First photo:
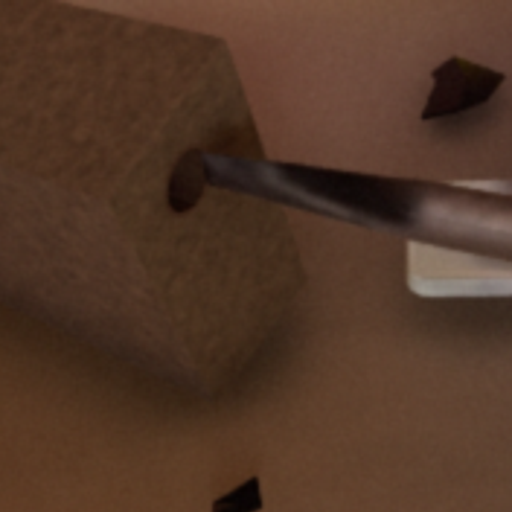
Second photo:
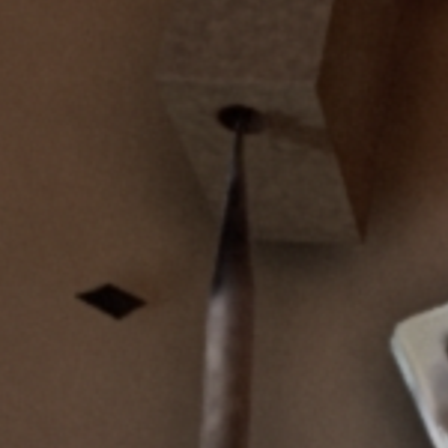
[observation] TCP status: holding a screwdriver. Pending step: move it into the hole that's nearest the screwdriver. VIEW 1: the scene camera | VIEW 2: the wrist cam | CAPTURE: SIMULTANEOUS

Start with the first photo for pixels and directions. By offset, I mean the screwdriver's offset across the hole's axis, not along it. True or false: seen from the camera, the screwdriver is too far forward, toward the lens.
True
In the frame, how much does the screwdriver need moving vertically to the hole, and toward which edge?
1 mm, toward the bottom edge
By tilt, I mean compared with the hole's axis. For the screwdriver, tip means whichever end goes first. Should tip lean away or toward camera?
away
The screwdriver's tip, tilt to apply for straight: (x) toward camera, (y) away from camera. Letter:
y
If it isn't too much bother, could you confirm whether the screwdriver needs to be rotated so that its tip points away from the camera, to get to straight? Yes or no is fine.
Yes
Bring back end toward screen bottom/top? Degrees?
Toward screen bottom, 5°
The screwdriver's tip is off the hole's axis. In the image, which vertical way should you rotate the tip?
Up
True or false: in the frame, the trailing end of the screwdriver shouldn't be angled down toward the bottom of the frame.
False
